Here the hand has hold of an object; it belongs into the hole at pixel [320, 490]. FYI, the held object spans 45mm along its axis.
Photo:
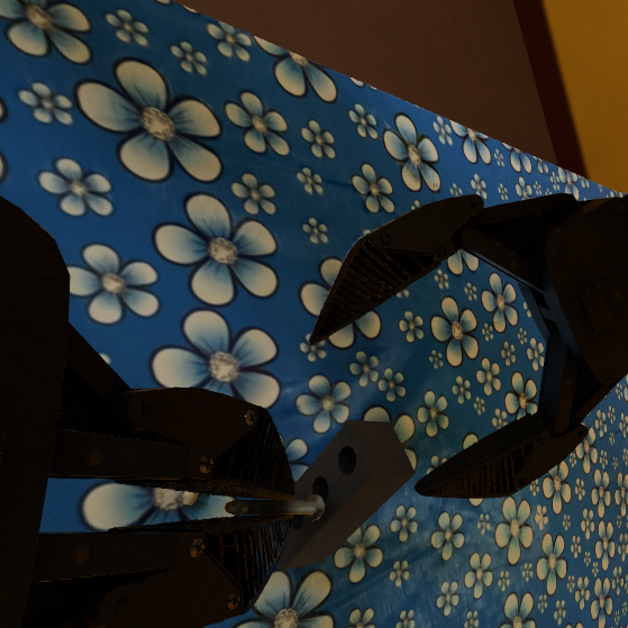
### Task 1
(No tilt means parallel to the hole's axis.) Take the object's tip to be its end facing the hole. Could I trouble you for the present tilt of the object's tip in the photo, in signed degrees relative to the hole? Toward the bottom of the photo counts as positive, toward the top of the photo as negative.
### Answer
+5°
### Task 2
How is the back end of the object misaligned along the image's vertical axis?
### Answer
Tilted up
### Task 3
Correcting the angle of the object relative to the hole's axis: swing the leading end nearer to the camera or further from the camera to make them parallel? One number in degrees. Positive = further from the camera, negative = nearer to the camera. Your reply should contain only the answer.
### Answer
-14
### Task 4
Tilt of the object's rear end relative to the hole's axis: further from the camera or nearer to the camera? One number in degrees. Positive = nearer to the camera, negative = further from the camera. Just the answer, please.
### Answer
14
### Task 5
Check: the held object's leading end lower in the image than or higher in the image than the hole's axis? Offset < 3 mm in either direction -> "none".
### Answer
Lower
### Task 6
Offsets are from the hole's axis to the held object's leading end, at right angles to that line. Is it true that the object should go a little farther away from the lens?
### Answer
Yes
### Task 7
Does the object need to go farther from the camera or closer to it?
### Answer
Farther from the camera, by 7.3 mm.
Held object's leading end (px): (317, 507)
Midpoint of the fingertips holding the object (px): (282, 507)
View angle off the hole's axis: 56°
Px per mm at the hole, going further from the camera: 1.2
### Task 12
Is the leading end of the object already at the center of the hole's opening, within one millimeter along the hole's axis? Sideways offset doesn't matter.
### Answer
No
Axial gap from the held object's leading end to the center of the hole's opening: 6.6 mm
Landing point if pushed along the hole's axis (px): (330, 505)
